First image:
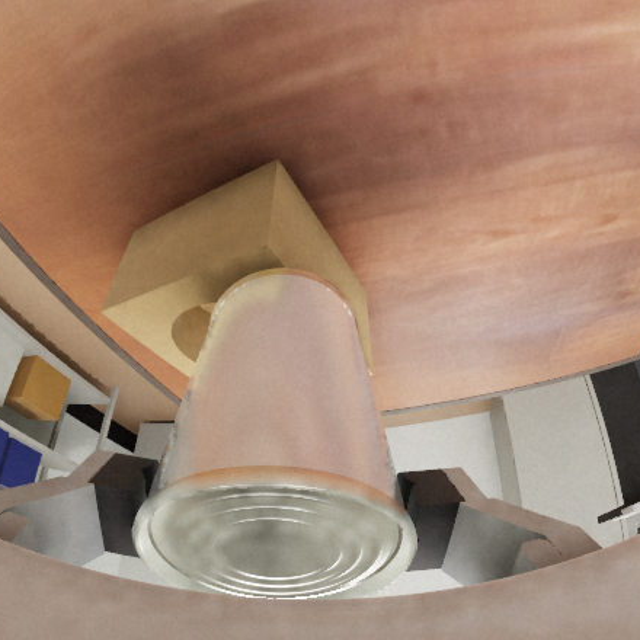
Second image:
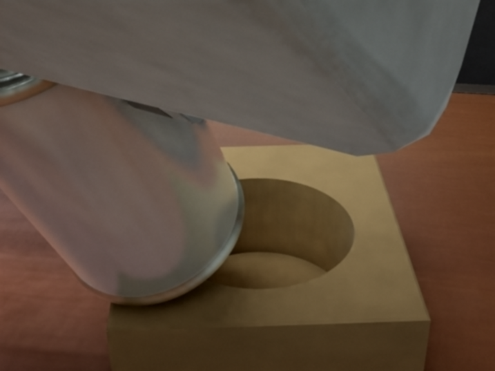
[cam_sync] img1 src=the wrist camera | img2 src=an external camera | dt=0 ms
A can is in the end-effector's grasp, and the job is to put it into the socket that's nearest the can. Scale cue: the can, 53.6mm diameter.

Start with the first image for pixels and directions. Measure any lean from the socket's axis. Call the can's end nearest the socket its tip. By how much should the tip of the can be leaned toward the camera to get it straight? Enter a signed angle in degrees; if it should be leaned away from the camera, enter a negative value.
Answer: 27°
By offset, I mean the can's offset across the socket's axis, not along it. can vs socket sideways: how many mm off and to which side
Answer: 17.3 mm, right
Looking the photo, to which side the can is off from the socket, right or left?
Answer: Right
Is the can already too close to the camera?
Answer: Yes
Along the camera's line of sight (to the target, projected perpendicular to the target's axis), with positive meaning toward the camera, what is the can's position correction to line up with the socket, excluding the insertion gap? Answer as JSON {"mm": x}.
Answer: {"mm": -27.7}
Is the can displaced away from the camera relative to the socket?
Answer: No
